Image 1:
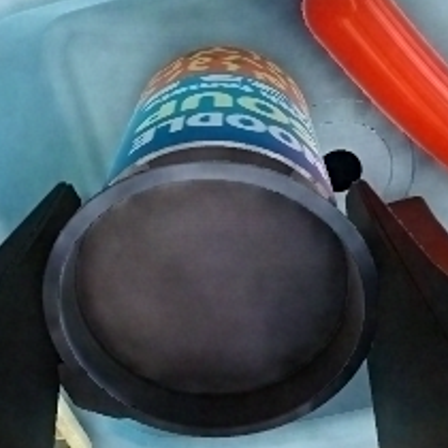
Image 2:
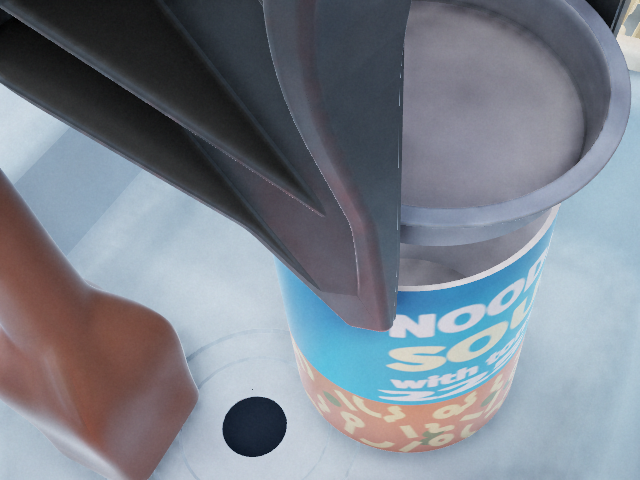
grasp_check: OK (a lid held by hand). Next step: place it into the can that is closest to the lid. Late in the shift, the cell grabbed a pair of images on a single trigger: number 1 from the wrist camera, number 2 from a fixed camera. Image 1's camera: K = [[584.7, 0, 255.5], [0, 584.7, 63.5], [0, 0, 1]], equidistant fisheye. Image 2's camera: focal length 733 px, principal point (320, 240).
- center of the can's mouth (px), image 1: (216, 259)
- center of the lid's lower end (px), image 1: (211, 290)
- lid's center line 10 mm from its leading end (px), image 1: (210, 317)
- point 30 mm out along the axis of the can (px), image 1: (213, 346)
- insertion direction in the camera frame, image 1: [-0.04, -0.28, 0.96]
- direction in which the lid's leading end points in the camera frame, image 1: [-0.04, -0.18, 0.98]
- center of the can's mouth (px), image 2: (407, 163)
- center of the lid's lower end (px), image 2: (424, 110)
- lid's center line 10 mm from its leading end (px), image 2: (431, 71)
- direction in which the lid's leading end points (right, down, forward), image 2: [0.01, 0.53, 0.85]
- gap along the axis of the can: 16 mm
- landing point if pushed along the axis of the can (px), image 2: (422, 169)
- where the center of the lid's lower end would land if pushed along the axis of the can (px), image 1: (213, 248)

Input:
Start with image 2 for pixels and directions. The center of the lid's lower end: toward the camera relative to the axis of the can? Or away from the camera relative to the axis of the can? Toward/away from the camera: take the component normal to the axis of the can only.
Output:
toward

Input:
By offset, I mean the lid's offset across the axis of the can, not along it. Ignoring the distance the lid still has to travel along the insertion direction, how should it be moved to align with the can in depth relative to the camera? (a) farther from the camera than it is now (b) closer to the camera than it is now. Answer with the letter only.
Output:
a

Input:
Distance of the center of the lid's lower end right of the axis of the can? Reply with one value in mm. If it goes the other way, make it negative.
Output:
3

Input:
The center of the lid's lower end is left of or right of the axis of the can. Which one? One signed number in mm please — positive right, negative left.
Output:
3

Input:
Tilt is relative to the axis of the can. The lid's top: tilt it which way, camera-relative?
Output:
Away from the camera.

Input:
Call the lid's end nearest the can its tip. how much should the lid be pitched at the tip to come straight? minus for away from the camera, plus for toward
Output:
+4°

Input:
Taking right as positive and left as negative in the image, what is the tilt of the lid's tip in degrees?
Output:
-5°

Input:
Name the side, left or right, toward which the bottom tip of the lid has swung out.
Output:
left

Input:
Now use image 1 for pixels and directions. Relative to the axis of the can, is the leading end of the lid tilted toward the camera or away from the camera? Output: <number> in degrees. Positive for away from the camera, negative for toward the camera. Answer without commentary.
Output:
6

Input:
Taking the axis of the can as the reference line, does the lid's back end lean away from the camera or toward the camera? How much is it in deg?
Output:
toward, 6°
